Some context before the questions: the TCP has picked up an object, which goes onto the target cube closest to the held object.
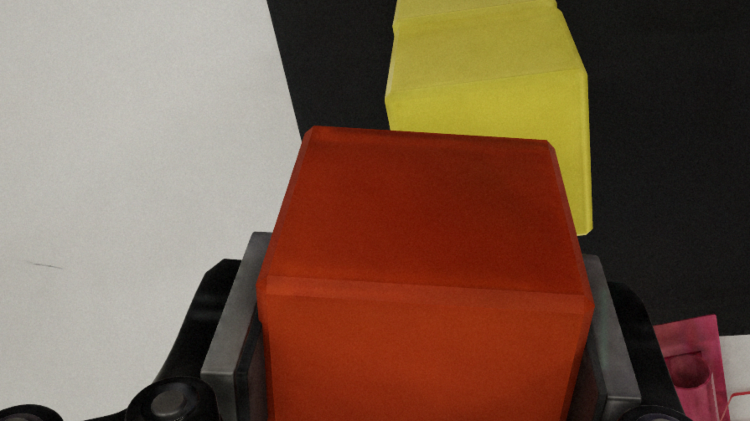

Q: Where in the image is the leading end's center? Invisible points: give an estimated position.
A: (423, 228)
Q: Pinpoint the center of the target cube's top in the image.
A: (494, 171)
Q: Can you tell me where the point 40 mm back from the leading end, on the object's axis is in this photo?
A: (417, 365)
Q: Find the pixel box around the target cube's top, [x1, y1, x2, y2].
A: [386, 73, 591, 254]
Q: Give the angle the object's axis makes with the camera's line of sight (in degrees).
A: 36 deg
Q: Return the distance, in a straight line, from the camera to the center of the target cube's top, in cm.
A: 19.2 cm
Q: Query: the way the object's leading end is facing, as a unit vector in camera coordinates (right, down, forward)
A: [0.04, -0.54, 0.84]
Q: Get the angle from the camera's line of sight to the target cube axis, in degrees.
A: 31 deg
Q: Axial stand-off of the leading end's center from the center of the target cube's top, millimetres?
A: 33 mm
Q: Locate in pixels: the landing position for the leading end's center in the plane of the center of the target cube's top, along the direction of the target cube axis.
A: (425, 153)
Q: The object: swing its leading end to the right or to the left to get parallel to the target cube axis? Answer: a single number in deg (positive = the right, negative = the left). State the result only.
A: 0
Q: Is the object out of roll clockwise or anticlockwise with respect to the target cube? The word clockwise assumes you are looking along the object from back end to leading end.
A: Clockwise
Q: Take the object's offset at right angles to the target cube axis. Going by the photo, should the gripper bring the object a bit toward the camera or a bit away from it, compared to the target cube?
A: A bit away from the camera, 6 mm.
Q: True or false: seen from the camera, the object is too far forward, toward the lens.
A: True
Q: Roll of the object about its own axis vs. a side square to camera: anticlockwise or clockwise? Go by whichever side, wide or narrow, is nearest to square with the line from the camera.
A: Clockwise
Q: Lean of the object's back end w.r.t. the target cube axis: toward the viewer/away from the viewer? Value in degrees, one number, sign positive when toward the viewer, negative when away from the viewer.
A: 0
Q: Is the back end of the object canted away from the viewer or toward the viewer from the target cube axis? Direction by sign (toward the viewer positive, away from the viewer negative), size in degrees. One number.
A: 0
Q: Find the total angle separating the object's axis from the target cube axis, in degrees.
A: 0 deg
